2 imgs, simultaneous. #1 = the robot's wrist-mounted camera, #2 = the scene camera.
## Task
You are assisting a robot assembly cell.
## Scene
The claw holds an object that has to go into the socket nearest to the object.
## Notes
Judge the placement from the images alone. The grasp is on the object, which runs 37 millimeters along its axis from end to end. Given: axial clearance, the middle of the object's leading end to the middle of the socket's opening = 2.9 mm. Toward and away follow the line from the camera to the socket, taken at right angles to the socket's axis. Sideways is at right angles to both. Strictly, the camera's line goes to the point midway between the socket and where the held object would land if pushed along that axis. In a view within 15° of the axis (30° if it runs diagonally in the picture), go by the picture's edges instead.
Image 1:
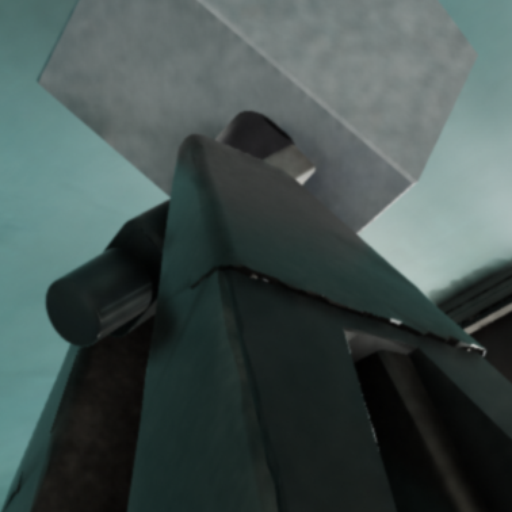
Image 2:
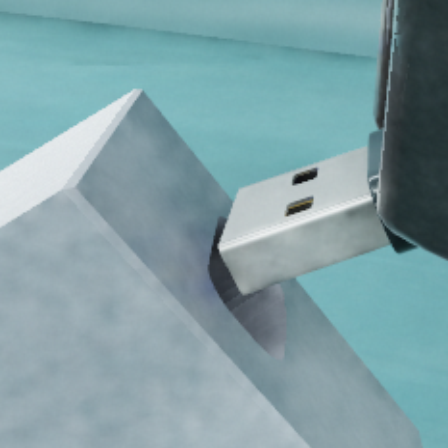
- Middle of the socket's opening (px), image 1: (243, 165)
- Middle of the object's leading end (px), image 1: (277, 185)
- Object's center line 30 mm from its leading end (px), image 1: (123, 281)
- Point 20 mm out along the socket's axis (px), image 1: (167, 253)
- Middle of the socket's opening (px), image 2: (250, 285)
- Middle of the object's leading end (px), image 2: (241, 238)
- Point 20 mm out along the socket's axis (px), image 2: (446, 161)
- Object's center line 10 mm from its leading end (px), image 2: (360, 198)
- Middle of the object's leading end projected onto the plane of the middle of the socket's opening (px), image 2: (210, 258)
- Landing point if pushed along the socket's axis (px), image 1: (285, 174)
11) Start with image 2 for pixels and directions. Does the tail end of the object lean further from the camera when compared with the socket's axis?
No
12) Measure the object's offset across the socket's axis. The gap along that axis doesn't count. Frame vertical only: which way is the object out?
Toward the top
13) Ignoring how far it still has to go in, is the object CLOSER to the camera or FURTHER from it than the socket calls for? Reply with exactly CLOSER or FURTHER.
CLOSER
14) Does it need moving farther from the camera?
Yes.
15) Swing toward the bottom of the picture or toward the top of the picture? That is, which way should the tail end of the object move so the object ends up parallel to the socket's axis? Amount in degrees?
Up, 14°
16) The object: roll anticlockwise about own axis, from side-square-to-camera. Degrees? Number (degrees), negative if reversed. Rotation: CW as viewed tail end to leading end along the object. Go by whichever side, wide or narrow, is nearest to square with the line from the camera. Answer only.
21
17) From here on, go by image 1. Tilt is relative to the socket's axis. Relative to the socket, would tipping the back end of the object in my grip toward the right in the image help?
Yes
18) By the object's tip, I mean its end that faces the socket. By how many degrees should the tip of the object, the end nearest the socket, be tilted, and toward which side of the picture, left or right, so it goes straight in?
12° to the left
